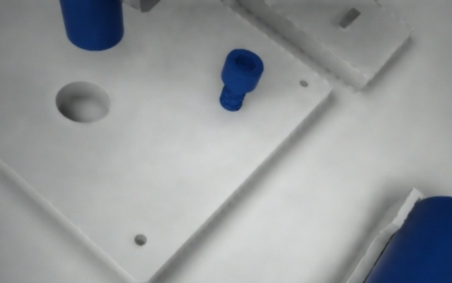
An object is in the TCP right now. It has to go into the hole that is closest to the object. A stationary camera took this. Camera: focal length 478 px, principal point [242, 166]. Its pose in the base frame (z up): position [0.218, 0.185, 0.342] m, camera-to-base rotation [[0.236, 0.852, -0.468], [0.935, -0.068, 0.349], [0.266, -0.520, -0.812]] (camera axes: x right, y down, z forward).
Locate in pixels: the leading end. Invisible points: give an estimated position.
[95, 31]
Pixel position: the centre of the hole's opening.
[83, 101]
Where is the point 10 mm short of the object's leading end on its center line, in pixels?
[91, 3]
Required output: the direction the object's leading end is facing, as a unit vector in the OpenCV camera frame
[-0.15, 0.51, 0.84]
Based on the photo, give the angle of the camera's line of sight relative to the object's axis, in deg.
46.4
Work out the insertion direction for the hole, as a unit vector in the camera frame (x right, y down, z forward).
[-0.27, 0.52, 0.81]
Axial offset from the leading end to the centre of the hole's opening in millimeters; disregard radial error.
25.5 mm
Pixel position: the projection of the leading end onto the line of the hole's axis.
[83, 43]
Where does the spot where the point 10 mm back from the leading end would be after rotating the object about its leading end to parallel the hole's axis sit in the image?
[96, 3]
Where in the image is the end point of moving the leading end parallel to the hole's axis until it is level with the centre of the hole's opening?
[94, 90]
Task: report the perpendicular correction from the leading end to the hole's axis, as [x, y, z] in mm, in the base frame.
[4.5, -3.6, 0.0]
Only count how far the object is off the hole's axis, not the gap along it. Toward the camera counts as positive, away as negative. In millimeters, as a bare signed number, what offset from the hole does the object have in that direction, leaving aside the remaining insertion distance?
-4.8
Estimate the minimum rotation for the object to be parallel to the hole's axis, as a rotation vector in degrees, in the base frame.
[-7, 0, 0]
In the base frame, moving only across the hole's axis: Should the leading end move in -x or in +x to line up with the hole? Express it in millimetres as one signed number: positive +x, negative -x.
+4.5
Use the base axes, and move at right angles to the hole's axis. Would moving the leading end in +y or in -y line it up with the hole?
-y
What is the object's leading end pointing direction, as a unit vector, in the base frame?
[0.01, 0.12, -0.99]
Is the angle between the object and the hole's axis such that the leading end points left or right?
Right
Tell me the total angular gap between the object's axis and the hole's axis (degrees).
6.7
